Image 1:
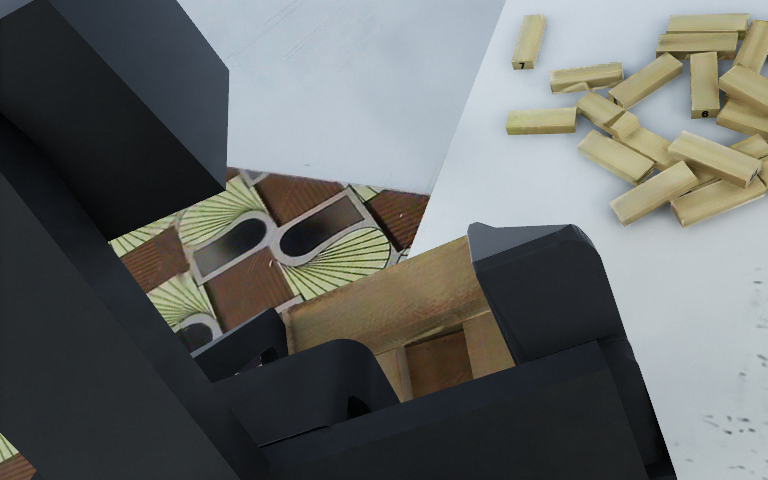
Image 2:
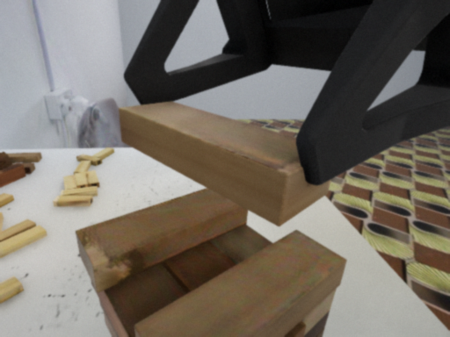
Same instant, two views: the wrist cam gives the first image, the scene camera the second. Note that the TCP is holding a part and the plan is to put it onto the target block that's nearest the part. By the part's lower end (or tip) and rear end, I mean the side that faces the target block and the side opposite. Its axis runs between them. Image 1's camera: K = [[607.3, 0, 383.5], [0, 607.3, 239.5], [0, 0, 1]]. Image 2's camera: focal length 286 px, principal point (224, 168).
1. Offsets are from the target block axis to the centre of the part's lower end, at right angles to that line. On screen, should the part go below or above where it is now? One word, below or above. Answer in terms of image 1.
below
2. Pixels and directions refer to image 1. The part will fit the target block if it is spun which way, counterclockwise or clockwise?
clockwise
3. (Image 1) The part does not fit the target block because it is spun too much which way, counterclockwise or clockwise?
counterclockwise
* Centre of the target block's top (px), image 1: (441, 364)
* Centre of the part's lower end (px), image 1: (396, 315)
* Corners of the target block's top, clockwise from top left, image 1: (404, 347), (469, 328), (482, 383), (413, 401)
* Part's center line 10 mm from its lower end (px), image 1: (384, 303)
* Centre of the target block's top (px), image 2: (208, 270)
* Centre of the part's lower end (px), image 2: (208, 163)
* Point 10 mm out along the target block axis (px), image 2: (209, 250)
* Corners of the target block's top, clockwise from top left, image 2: (164, 263), (210, 241), (254, 278), (206, 310)
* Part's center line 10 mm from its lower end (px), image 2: (208, 133)
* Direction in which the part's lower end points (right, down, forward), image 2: [-0.05, 0.91, 0.41]
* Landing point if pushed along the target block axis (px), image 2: (205, 275)
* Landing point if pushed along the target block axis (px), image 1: (437, 359)
